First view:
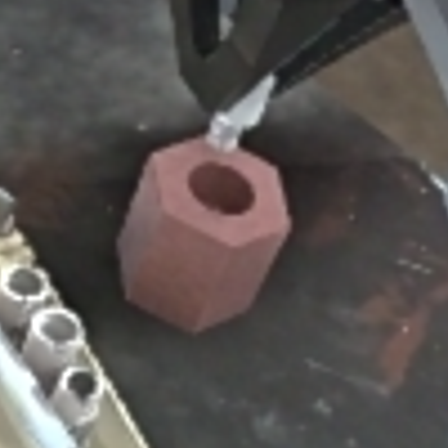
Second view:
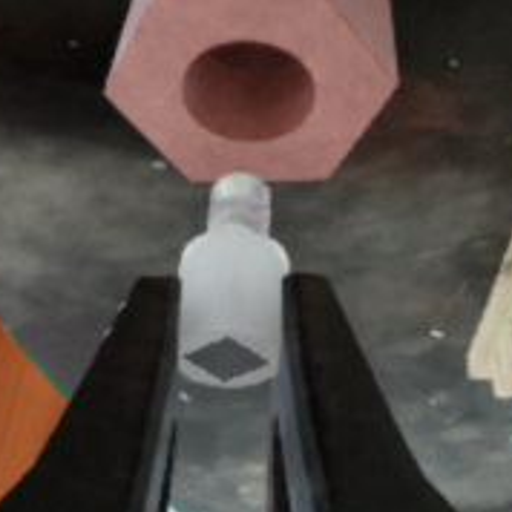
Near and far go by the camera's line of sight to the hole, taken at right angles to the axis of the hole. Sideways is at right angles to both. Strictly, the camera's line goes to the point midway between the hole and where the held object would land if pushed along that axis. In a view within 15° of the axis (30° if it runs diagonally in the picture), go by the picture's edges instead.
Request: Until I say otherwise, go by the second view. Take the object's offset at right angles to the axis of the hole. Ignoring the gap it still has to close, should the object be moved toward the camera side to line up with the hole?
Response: Yes
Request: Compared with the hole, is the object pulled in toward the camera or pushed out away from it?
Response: Pushed out
